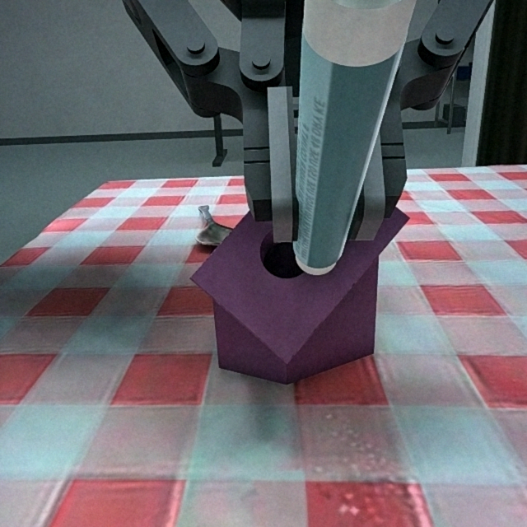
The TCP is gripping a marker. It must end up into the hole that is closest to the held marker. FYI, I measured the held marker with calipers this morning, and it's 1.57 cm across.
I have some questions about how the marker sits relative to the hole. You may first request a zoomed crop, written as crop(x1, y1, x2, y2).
crop(250, 170, 440, 360)
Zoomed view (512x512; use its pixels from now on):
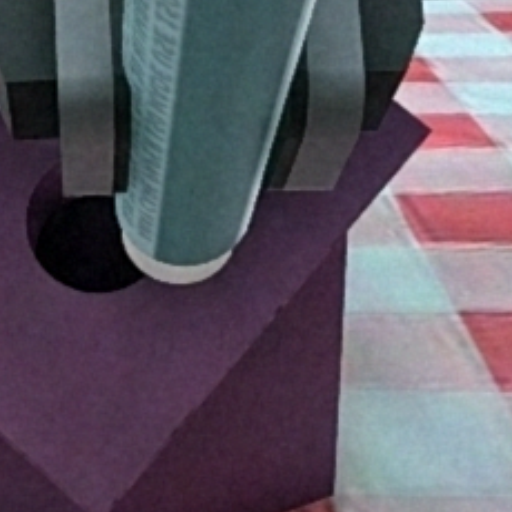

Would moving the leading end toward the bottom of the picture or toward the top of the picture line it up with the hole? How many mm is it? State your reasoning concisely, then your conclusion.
Leading end at (178, 233), hole at (97, 221)
Gap along the axis ≈ 4.9 mm
Pushed straight in, it lands at (175, 238)
Its miss has a component of 17.3 px toward the bottom of the picture
Scale that way ≈ 7.72 px/mm
Offset = 17.3 / 7.72 = 2.2 mm
=> 2.2 mm up

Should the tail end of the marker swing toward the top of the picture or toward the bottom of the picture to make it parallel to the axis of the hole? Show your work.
Leading end at (178, 233)
50 mm back along its center line: (212, 31)
If it were straight, that would be at (218, 157)
The difference has a component of 129.5 px toward the top of the picture
At about 11.13 px/mm, that's 129.5 / 11.13 = 11.6 mm
Its tail end leans asin(11.6 / 50) = 13° that way, so its leading end points toward the bottom of the picture
=> Down

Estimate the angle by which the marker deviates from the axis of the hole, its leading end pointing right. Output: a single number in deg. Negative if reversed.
0
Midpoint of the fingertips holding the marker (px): (198, 95)
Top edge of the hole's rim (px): (97, 151)
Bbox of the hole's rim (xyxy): [25, 151, 170, 293]
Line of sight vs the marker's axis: 21°
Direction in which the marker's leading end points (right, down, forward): [0.04, 0.35, 0.94]
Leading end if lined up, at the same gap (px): (98, 216)
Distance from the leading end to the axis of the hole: 10.2 mm
